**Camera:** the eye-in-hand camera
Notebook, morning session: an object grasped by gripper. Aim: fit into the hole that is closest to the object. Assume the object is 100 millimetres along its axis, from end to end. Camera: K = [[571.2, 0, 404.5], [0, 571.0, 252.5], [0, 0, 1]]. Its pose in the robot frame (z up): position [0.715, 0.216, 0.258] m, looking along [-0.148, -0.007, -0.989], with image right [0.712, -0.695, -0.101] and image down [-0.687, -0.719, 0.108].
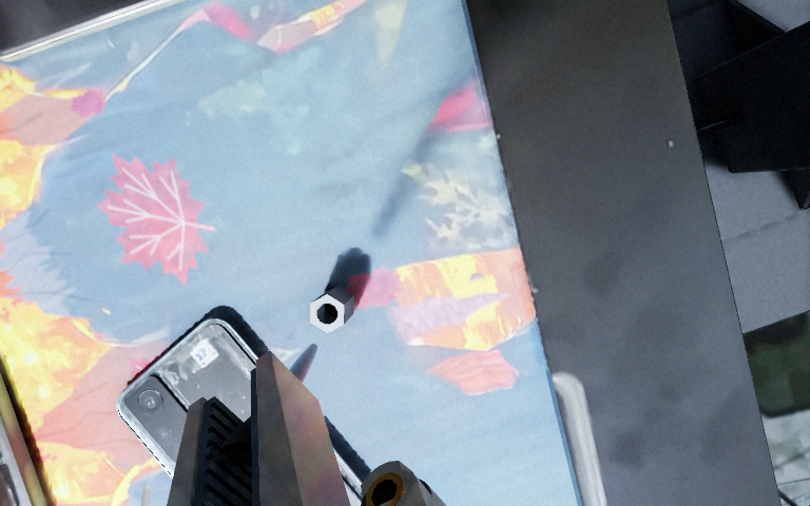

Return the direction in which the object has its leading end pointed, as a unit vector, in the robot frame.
[-0.12, 0.05, -0.99]
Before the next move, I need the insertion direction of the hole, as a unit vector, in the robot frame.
[0.00, 0.00, -1.00]
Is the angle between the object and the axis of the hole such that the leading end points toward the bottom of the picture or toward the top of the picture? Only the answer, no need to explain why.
down
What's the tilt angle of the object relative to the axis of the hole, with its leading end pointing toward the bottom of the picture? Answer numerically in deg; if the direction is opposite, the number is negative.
+3
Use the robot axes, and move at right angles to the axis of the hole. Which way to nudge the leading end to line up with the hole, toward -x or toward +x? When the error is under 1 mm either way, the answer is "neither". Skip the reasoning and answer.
+x
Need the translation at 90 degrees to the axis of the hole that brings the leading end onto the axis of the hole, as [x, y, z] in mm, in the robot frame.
[5.8, 6.1, 0.0]
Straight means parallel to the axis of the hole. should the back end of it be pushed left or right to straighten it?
left
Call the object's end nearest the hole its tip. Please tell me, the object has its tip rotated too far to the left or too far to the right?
Too far to the left.
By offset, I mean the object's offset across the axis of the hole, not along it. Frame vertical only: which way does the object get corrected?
Toward the top
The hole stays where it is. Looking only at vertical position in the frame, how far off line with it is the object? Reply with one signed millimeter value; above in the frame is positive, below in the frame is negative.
-8 mm
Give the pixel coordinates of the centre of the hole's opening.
[327, 313]
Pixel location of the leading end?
[313, 348]
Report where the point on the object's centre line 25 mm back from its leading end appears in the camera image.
[302, 364]
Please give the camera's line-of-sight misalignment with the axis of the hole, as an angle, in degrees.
18
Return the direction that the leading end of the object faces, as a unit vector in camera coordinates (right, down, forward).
[-0.02, -0.06, 1.00]
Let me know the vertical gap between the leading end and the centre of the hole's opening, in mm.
23
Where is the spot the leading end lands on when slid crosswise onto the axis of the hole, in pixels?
[312, 326]
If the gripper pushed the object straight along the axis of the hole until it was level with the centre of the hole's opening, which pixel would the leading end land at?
[327, 333]
